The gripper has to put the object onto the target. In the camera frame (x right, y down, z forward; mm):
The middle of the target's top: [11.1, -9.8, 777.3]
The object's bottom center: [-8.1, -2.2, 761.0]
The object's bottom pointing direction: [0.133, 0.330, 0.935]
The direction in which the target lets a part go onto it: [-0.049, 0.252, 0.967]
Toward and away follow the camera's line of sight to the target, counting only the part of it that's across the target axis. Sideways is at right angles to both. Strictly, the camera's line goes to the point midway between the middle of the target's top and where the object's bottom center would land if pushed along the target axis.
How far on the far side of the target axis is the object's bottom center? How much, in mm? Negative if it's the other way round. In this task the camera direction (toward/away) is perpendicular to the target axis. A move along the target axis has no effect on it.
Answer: -14.9
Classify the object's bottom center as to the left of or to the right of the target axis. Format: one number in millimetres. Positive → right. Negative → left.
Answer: -17.4
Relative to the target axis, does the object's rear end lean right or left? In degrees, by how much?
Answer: 11 degrees left
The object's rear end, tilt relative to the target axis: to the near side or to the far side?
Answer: Far side
